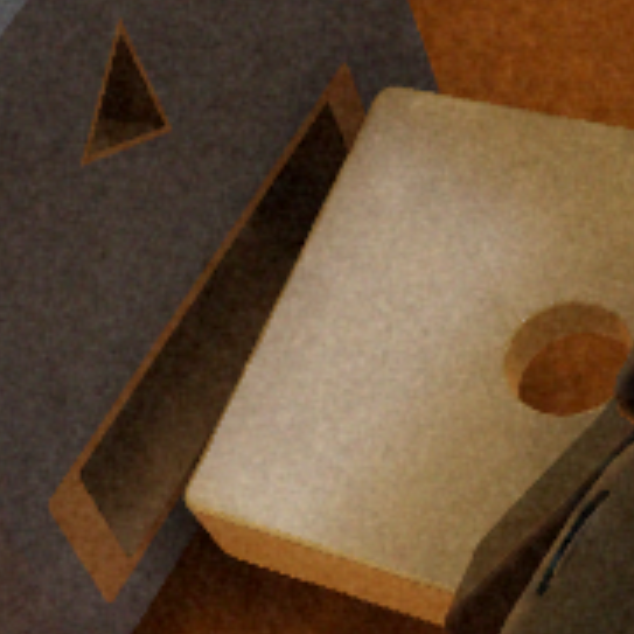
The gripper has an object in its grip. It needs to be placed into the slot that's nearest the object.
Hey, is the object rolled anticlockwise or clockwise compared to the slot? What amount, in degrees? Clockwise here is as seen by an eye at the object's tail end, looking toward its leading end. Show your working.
Across its leading end, its midline runs from x=196, y=529 to x=396, y=113
Matched to the slot, that would run from x=180, y=502 to x=407, y=146
So it's rolled about 12° anticlockwise
Answer: 12° anticlockwise
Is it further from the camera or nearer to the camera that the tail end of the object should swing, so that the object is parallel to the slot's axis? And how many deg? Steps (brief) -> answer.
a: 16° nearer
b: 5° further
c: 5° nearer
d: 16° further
Leading end at x=299, y=315
20 mm back along its center line: x=526, y=373
If it were straight, that would be at x=521, y=354
The difference has a component of 10.1 px further from the camera
At about 5.83 px/mm, that's 10.1 / 5.83 = 1.7 mm
Its tail end leans asin(1.7 / 20) = 5° that way, so its leading end points nearer to the camera
Answer: c
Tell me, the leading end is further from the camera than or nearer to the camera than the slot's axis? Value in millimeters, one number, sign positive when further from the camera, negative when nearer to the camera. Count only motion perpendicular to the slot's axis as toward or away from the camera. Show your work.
Leading end at x=299, y=315, slot at x=231, y=323
Gap along the axis ≈ 3.6 mm
Pushed straight in, it lands at x=262, y=308
Its miss has a component of 27.9 px further from the camera
Scale that way ≈ 6.72 px/mm
Offset = 27.9 / 6.72 = 4.2 mm
Answer: 4.2
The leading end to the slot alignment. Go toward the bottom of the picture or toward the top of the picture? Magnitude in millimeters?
1.6 mm down
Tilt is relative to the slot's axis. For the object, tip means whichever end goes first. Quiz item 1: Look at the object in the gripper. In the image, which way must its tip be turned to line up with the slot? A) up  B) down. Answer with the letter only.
B
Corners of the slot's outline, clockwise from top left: x=327, y=99, x=364, y=193, x=129, y=560, x=77, y=474
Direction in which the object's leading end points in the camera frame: [-0.81, -0.26, 0.53]
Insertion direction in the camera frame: [-0.77, -0.19, 0.61]
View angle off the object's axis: 63°
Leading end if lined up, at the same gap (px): x=268, y=330
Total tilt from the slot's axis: 6°
